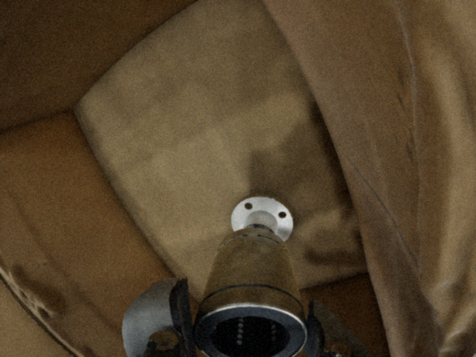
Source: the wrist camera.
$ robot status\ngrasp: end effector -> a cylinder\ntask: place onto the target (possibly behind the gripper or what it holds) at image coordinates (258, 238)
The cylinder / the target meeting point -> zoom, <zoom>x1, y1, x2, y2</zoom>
<zoom>160, 157, 360, 357</zoom>
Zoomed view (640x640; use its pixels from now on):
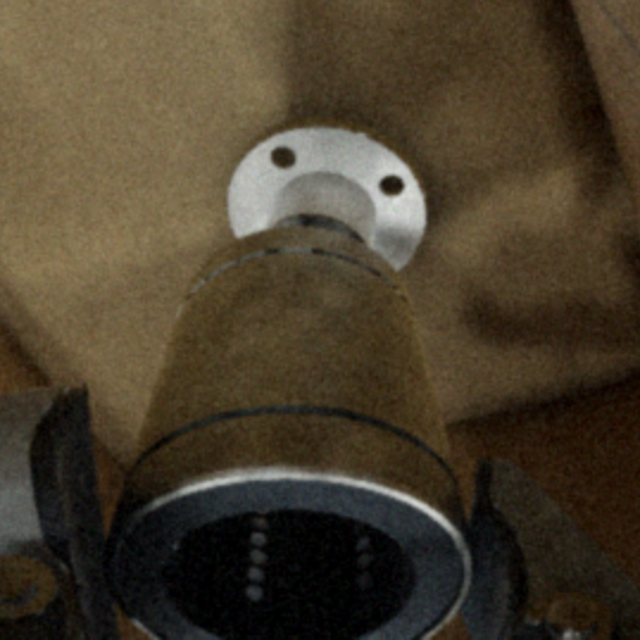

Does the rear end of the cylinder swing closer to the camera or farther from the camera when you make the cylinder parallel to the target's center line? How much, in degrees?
12° farther

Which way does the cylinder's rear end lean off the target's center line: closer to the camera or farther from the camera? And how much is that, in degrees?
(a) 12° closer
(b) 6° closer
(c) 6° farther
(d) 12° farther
a

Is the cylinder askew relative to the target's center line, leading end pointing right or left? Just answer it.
Left

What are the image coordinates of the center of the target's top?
(313, 261)

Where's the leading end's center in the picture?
(295, 330)

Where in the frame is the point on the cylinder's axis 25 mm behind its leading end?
(294, 401)

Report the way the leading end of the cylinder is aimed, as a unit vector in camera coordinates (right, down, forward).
[0.07, -0.21, 0.98]

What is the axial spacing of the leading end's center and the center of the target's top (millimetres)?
27

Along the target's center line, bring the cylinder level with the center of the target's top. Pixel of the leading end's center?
(314, 256)

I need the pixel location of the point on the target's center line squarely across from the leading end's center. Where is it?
(295, 336)
